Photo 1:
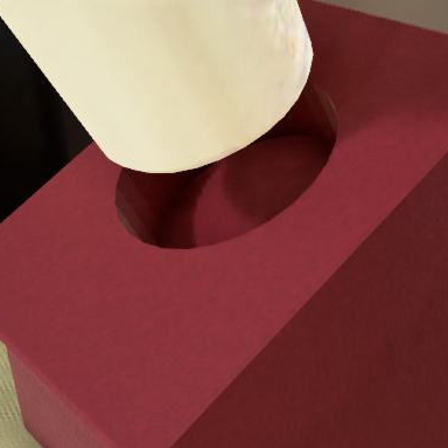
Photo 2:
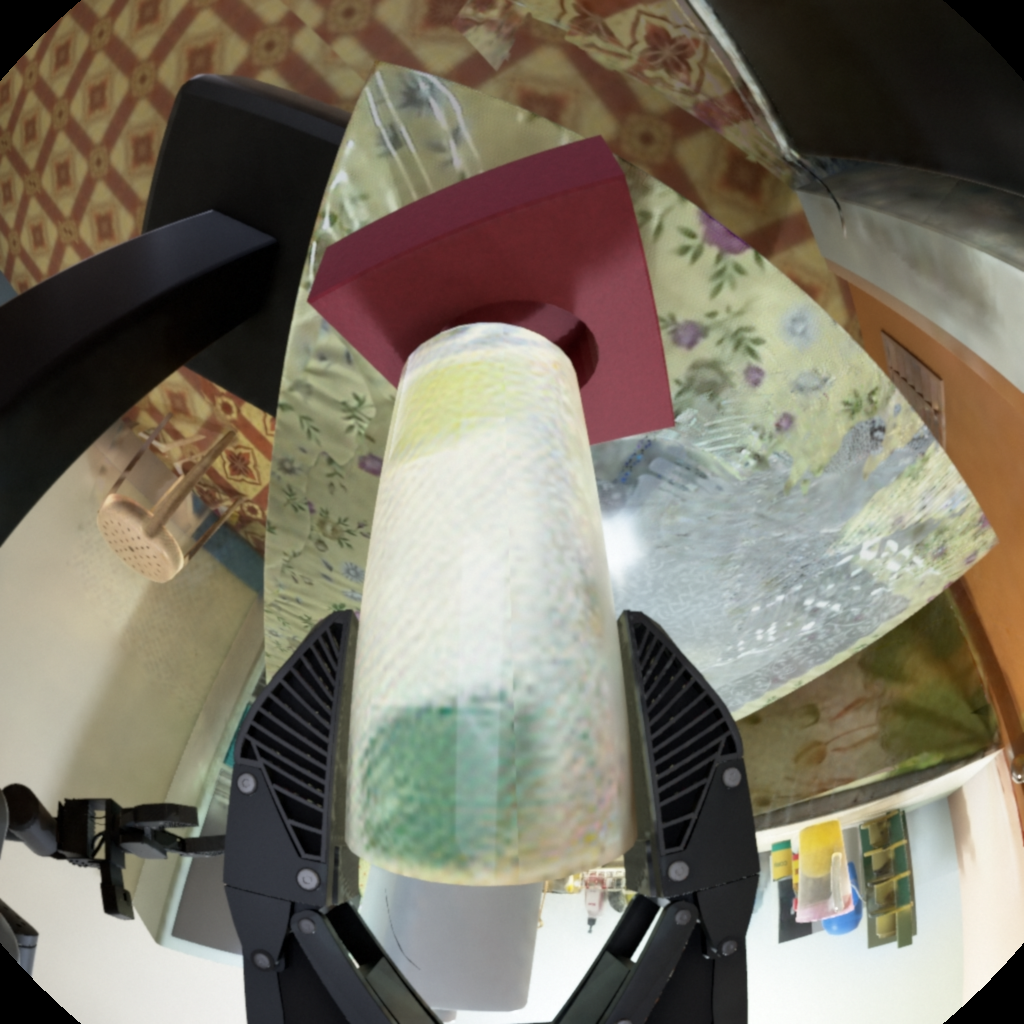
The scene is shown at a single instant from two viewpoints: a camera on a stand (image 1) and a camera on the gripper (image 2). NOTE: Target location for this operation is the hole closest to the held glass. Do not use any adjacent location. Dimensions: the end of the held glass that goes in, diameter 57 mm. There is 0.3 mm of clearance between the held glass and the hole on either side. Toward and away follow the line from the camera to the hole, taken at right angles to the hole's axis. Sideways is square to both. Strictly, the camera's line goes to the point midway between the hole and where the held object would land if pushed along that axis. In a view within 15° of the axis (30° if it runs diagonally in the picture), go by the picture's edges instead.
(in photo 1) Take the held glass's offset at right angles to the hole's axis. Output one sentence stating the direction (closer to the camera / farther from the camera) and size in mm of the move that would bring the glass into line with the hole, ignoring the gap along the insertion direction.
Move it 9 mm closer to the camera.
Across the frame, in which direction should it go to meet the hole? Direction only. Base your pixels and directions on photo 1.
left
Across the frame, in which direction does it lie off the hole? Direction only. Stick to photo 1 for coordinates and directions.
right
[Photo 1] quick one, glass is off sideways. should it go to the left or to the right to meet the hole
to the left
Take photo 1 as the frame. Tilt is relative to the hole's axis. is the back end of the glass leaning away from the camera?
yes
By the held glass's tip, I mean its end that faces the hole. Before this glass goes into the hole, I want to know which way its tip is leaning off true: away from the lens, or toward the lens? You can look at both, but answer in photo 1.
Toward the lens
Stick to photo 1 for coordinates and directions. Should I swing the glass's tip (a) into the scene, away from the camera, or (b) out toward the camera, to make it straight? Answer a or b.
a
